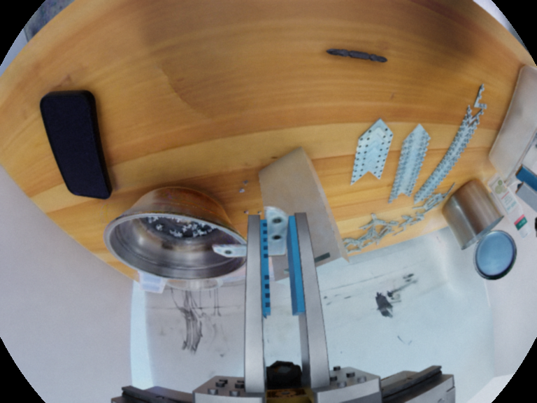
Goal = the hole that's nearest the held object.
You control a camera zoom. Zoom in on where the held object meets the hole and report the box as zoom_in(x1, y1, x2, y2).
zoom_in(210, 180, 380, 350)
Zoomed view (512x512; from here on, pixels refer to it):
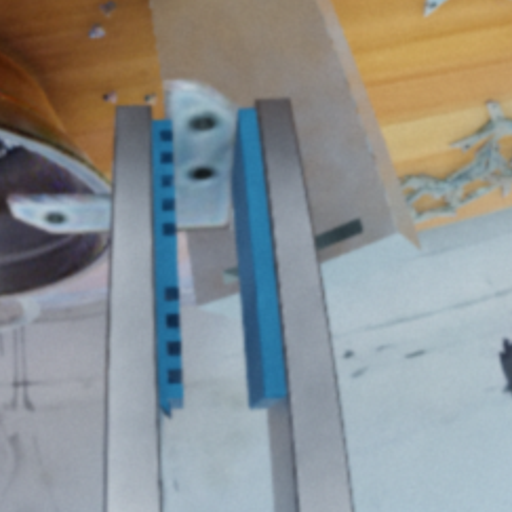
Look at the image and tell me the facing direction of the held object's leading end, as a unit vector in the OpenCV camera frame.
[0.72, 0.47, 0.52]
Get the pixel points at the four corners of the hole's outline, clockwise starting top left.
(222, 271), (359, 217), (363, 231), (224, 284)
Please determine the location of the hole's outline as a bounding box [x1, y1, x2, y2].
[222, 217, 363, 284]
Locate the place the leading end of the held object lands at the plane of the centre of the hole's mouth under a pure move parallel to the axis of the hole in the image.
(296, 257)
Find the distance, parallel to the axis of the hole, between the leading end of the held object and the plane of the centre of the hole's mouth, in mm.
33.6 mm
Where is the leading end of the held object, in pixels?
(231, 225)
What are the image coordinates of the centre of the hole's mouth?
(289, 253)
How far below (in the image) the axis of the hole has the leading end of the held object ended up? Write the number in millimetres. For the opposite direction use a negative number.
0.3
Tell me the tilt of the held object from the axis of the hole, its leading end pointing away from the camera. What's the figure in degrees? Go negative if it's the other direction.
-13
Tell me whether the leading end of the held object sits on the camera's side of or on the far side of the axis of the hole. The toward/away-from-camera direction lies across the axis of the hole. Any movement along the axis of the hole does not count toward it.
Camera's side
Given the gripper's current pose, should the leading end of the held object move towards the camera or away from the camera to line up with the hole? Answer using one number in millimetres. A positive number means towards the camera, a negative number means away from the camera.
-2.2
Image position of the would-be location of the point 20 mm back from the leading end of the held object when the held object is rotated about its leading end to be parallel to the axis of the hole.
(178, 198)
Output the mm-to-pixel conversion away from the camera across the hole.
3.4
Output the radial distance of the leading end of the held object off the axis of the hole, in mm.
2.3
